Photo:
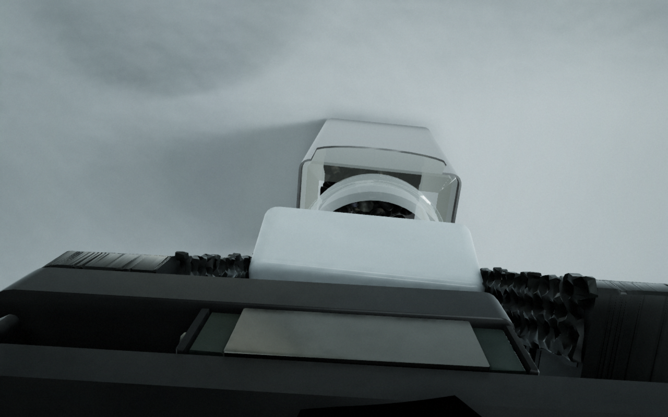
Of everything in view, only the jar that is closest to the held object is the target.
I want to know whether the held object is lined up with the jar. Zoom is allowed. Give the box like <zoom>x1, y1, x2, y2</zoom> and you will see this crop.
<zoom>170, 67, 520, 417</zoom>
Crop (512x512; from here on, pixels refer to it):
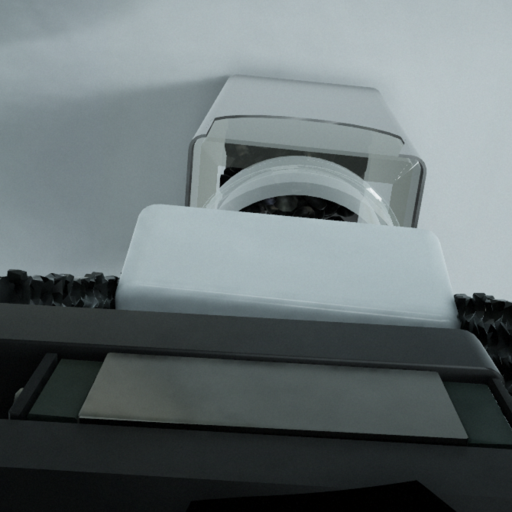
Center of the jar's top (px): [294, 289]
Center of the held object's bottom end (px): [275, 325]
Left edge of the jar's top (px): [182, 285]
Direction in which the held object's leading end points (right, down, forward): [0.06, -0.58, 0.81]
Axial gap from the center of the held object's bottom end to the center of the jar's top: 12.1 mm
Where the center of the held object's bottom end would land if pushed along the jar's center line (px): [277, 301]
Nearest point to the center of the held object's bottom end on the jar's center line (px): [294, 313]
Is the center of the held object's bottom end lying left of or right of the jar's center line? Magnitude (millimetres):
Left, 4.0 mm
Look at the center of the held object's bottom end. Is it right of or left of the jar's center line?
Left
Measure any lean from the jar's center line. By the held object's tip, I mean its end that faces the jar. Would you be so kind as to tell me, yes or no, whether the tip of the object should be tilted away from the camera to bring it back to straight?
Yes
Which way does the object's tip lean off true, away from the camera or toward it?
Toward
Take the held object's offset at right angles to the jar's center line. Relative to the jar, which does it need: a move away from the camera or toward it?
toward
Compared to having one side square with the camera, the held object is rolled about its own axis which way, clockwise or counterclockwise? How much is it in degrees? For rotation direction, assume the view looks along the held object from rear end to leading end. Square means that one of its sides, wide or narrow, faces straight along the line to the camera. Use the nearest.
Clockwise, 4°
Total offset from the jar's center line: 5.0 mm
